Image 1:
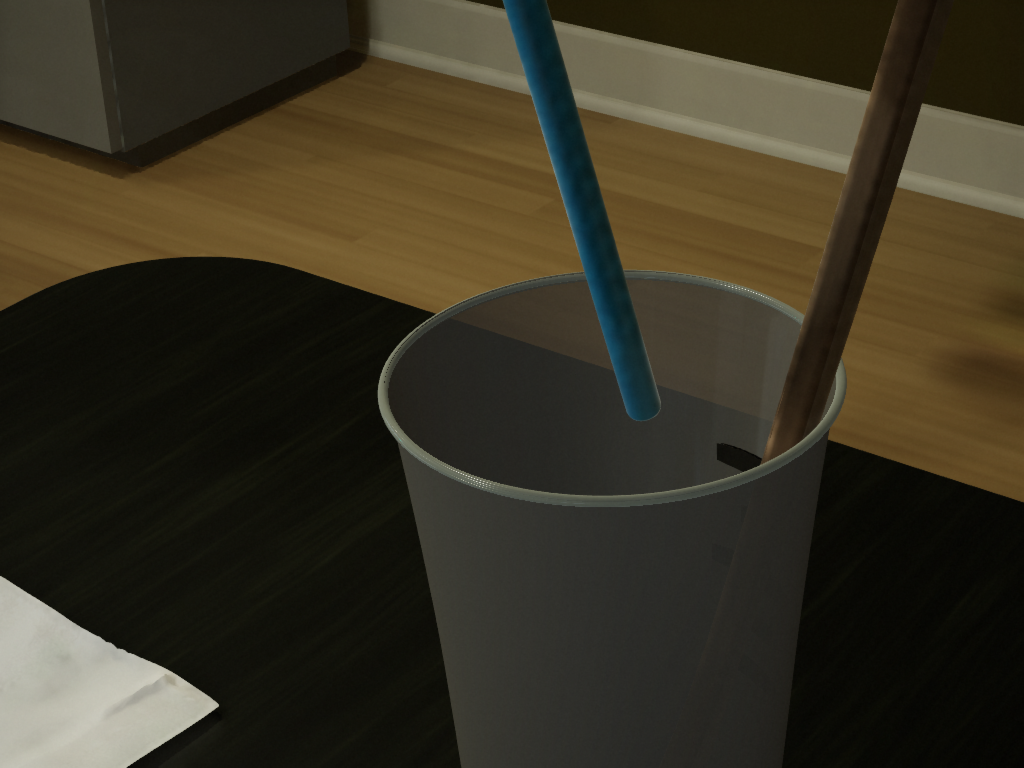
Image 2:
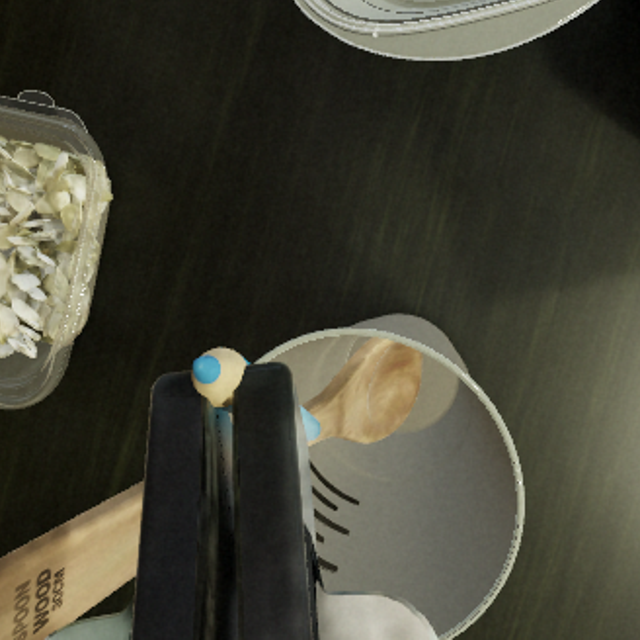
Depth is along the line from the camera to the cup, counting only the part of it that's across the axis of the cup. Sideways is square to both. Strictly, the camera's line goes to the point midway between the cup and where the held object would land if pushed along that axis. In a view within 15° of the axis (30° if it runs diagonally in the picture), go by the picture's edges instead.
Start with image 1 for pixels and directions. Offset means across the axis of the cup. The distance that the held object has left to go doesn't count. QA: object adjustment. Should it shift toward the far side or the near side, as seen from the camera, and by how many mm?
Far side, 23.3 mm
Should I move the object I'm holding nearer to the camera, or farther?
I should move it farther.
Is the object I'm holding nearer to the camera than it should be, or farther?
It's nearer than it should be.
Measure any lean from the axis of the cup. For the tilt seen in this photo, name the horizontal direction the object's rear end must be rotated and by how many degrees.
Right, 11°
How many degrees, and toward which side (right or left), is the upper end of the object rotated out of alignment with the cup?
11° to the left
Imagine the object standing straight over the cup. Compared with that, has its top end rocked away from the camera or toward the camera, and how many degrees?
Toward the camera, 15 degrees.
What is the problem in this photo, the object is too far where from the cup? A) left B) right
B
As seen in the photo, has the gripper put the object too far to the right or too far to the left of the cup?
It has put it too far to the right.
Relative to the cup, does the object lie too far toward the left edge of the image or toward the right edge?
It lies too far toward the right edge.
